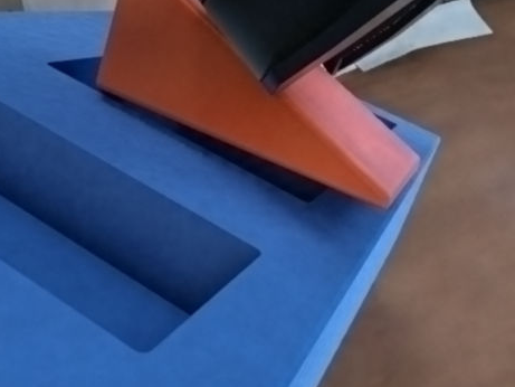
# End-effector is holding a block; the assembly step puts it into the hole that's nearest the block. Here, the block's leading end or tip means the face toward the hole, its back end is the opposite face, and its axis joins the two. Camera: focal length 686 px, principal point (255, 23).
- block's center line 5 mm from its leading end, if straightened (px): (268, 106)
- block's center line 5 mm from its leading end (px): (266, 105)
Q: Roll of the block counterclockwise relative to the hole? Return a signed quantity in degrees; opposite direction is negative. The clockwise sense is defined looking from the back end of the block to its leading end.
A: 0
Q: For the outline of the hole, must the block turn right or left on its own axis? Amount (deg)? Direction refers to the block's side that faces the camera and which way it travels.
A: 0°
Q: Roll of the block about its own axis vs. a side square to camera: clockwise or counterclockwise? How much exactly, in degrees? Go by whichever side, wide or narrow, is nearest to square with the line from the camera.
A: clockwise, 17°
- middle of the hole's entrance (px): (204, 116)
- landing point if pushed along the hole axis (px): (251, 149)
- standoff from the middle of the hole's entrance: 4.1 mm
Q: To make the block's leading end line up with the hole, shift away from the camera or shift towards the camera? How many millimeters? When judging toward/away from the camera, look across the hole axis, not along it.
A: away, 8.2 mm
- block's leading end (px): (259, 129)
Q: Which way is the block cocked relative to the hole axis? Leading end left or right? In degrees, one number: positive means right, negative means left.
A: 5
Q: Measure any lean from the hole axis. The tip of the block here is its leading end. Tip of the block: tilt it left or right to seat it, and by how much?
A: Left by 5°
